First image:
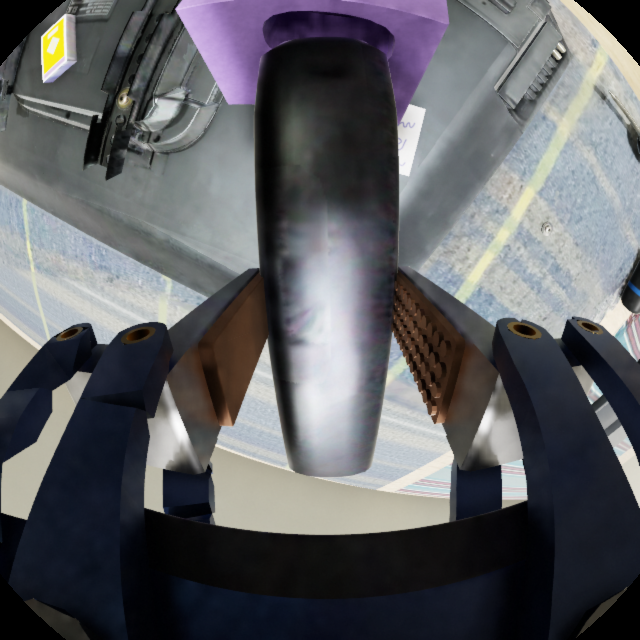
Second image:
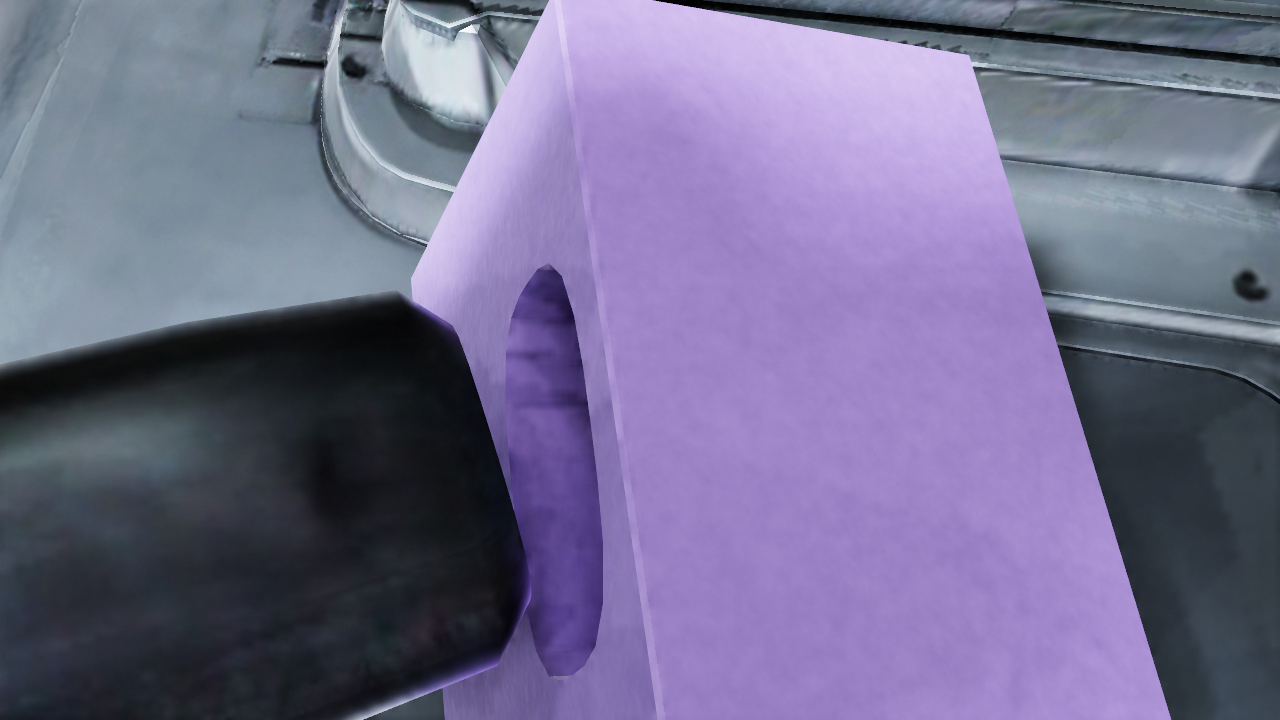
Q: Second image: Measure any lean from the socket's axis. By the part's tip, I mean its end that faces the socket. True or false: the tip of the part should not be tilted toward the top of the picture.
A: True
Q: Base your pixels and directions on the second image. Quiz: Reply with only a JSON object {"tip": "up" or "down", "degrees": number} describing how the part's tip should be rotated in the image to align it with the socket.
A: {"tip": "down", "degrees": 16}
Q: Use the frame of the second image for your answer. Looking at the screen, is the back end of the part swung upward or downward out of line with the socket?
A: downward
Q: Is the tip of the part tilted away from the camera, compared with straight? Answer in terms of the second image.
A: No
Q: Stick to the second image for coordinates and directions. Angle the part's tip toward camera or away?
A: away
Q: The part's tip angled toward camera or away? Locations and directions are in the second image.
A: toward
